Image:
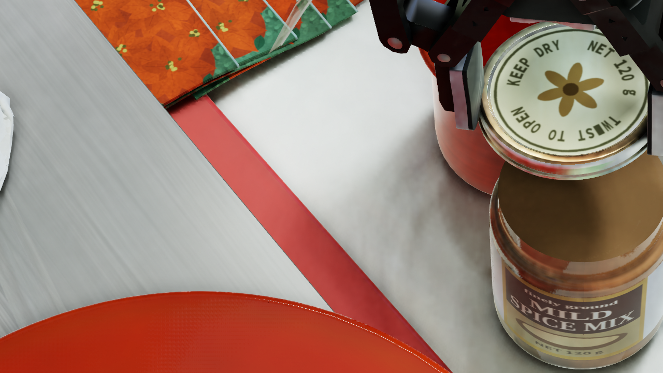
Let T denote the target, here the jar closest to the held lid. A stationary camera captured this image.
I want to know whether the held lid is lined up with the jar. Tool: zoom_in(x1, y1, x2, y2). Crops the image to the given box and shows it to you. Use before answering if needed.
zoom_in(303, 0, 663, 360)
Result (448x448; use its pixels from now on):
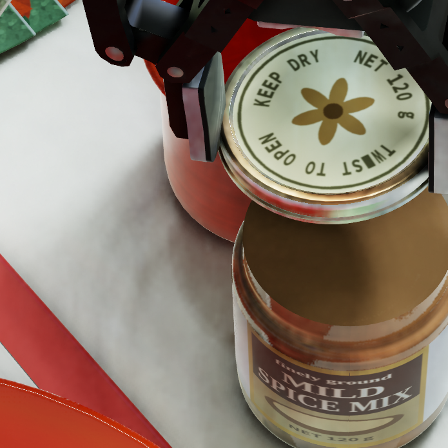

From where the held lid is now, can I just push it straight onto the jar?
Not yet. Swing the held lid's top 3.0° right, pivoting on its lower end. Move the held lid 4.9 mm right and 20.0 mm toward the camera. Then slide it straight on.
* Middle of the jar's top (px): (348, 235)
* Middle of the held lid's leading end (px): (334, 127)
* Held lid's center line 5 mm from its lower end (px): (333, 117)
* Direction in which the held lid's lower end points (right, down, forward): [0.14, 0.56, 0.82]
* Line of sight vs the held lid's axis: 36.6°
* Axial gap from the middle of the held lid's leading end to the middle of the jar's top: 31.0 mm
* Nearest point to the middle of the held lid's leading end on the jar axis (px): (349, 180)
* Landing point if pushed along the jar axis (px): (333, 182)
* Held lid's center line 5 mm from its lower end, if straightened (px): (334, 117)
